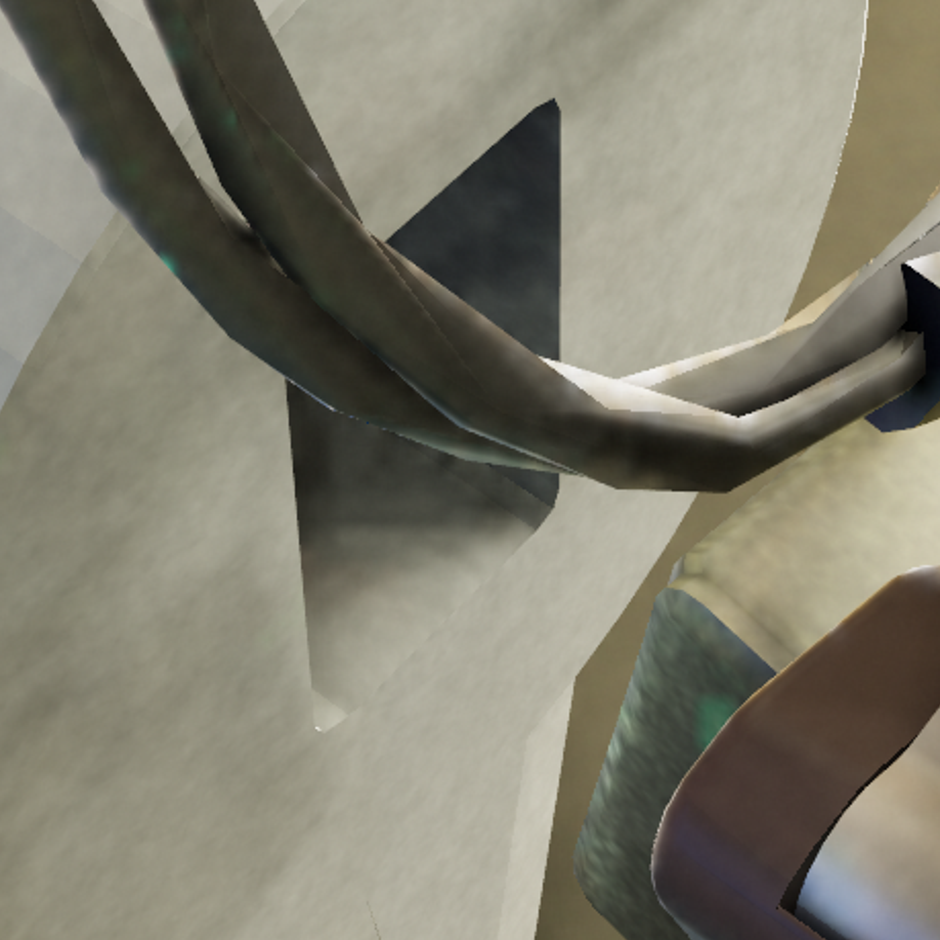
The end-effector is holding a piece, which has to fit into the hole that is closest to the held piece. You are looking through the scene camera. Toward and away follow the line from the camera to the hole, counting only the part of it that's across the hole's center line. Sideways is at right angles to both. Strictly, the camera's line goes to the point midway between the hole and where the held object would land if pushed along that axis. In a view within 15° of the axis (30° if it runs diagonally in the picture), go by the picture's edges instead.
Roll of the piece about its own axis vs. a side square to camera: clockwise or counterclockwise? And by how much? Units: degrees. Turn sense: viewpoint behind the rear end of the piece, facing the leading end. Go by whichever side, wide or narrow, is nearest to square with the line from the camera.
clockwise, 29.7°
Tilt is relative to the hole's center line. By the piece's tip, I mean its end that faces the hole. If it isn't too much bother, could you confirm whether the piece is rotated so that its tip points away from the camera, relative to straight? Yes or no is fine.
No
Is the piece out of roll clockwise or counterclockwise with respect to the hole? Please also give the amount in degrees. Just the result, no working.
clockwise, 1.8°
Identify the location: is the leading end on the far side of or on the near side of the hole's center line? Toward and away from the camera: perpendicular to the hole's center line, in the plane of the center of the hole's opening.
far side
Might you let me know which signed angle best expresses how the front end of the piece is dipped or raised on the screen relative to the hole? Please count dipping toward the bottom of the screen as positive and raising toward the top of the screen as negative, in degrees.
-7.8°
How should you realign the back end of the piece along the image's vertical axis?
Tilt it up
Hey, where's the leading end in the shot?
(718, 620)
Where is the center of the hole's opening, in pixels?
(433, 429)
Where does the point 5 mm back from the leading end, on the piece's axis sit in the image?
(764, 660)
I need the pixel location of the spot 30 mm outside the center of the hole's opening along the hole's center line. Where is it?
(716, 618)
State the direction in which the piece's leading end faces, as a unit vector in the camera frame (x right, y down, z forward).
[-0.69, -0.59, 0.42]
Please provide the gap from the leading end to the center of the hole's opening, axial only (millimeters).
29.0 mm
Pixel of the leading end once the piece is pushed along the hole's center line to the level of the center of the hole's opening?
(447, 439)
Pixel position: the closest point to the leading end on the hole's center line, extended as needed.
(707, 612)
